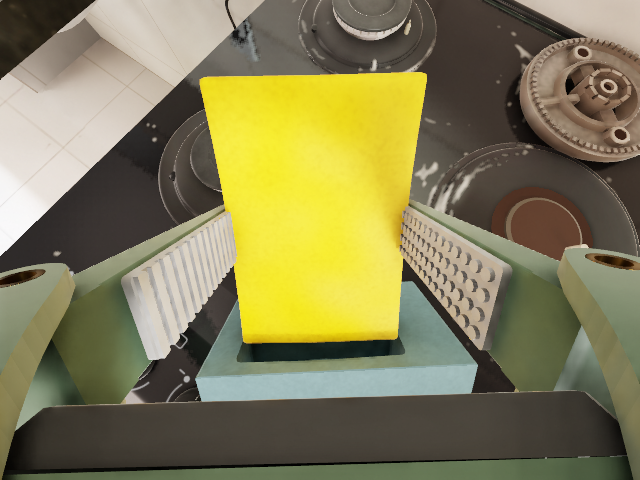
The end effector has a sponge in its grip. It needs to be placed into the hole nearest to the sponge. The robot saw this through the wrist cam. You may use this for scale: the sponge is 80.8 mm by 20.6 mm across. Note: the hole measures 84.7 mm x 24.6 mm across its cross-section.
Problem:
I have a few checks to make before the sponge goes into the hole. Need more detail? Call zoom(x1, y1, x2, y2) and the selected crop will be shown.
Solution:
zoom(110, 10, 500, 400)
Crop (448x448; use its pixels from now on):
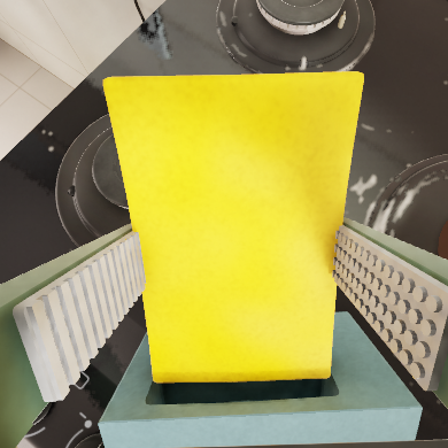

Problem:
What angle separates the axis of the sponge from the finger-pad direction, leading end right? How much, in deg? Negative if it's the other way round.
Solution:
-0.2

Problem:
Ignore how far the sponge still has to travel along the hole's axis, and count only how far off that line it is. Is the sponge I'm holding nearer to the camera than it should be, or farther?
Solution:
It's farther than it should be.

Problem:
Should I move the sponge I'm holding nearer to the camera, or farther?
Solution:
I should move it nearer.

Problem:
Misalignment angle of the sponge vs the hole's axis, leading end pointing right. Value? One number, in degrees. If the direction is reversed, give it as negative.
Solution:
-0.9
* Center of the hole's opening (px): (242, 380)
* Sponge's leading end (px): (241, 367)
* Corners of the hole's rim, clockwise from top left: (157, 366), (324, 358), (342, 397), (142, 406)
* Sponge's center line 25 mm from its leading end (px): (240, 322)
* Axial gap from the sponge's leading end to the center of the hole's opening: 2.7 mm
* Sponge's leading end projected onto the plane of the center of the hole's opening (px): (241, 372)
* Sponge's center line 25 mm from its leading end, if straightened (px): (239, 322)
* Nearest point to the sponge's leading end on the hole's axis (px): (241, 375)
